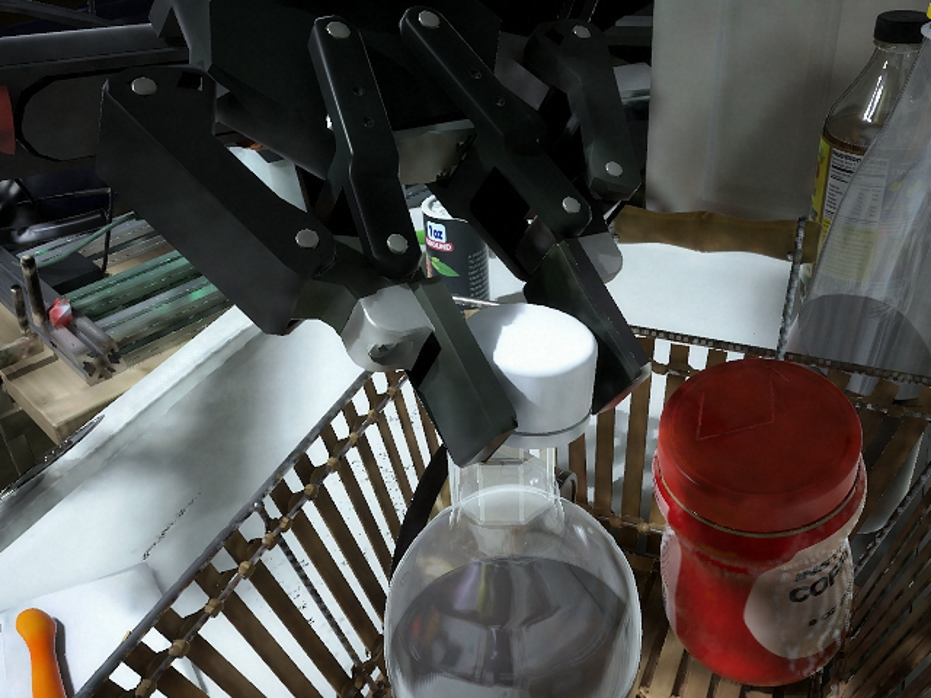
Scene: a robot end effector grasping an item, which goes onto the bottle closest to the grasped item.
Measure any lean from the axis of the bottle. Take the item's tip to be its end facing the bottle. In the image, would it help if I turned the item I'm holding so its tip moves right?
Yes
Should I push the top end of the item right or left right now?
Left
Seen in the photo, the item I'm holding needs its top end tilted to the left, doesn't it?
Yes
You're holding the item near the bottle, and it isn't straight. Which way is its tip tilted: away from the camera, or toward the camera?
toward
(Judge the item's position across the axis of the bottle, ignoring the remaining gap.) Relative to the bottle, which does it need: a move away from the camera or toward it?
toward
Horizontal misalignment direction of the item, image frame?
right
